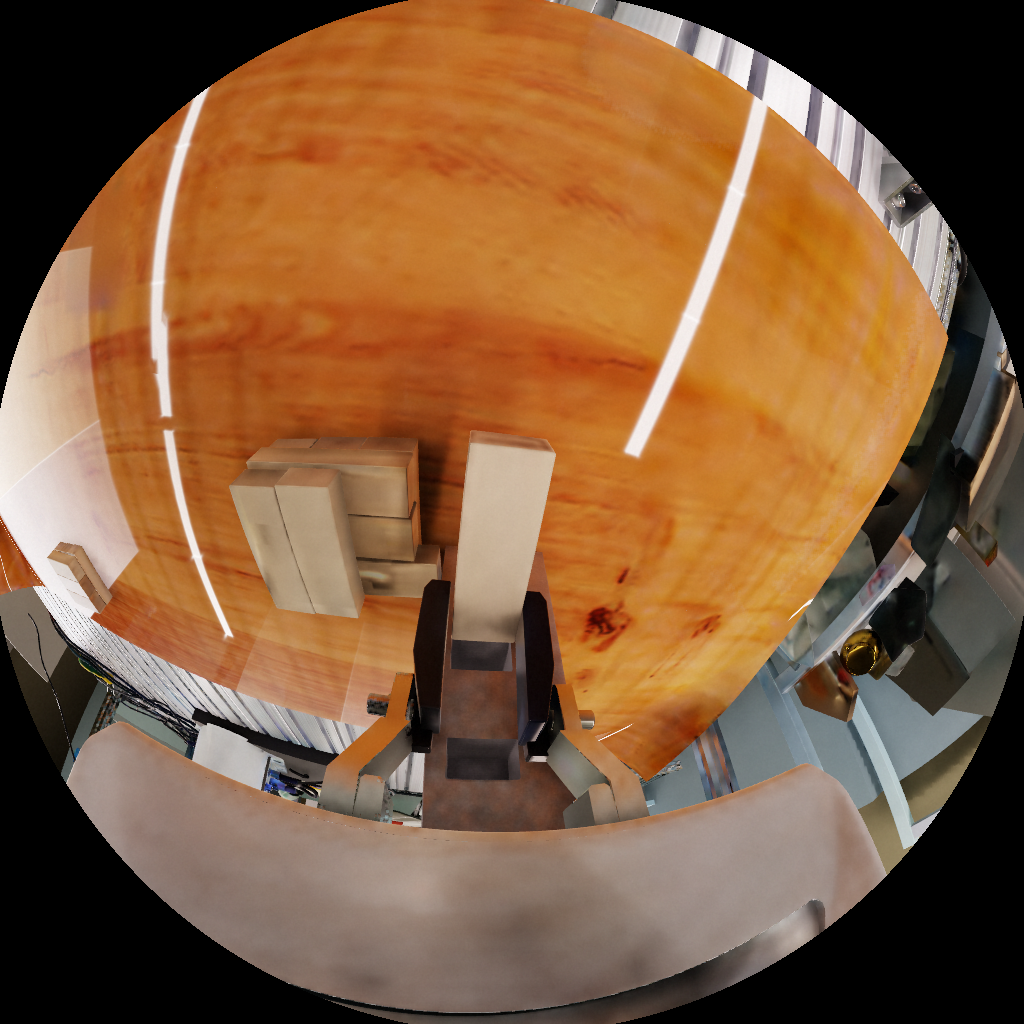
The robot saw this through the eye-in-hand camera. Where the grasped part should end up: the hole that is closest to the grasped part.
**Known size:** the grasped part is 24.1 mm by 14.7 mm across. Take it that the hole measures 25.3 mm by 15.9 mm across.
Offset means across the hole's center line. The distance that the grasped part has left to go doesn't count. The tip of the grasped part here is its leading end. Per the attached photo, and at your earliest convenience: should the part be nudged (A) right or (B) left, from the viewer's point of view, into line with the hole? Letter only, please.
A
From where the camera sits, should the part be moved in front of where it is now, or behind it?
in front
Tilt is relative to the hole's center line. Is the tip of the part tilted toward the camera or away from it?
toward
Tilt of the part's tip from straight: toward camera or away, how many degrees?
Toward, 8°
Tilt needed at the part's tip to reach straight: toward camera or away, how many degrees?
Away, 8°
